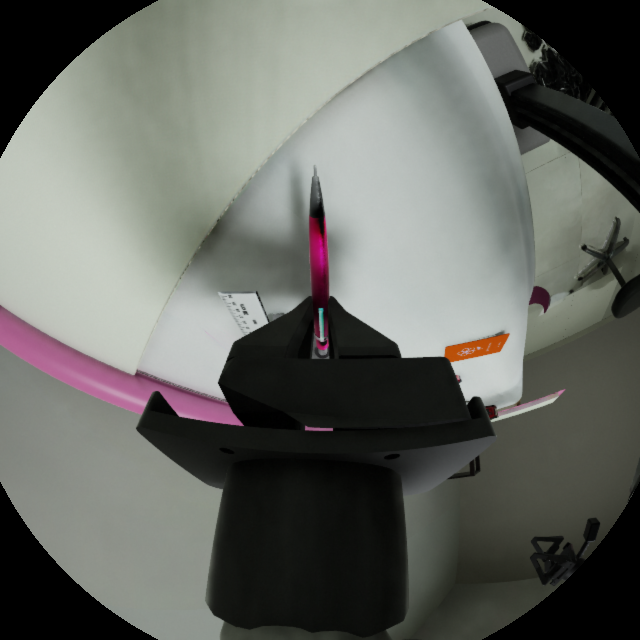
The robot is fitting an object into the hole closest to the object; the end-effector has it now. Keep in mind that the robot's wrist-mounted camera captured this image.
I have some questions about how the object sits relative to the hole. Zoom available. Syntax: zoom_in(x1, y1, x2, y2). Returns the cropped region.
zoom_in(270, 300, 370, 400)
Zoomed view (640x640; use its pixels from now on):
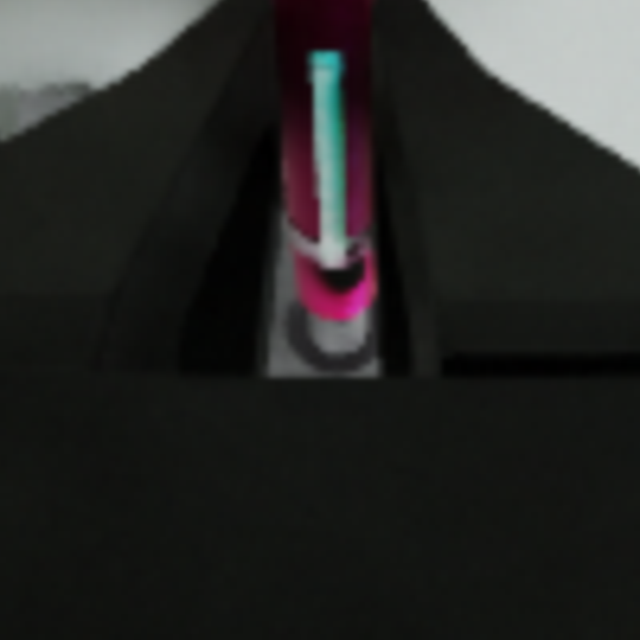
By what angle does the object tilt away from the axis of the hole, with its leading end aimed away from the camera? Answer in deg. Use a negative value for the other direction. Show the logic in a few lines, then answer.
Leading end at (338, 331)
50 mm back along its center line: (329, 117)
If it were straight, that would be at (416, 116)
The difference has a component of 25.7 px toward the camera
At about 8.44 px/mm, that's 25.7 / 8.44 = 3.0 mm
Its tail end leans asin(3.0 / 50) = 3° that way, so its leading end points away from the camera
Answer: 3
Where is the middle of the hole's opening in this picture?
(335, 327)
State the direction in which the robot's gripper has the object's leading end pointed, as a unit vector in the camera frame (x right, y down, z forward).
[0.03, 0.53, 0.85]
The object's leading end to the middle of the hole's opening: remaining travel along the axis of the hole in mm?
2.2 mm
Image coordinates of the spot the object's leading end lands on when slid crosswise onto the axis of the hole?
(337, 320)
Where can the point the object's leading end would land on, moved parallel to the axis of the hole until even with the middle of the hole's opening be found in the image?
(335, 338)
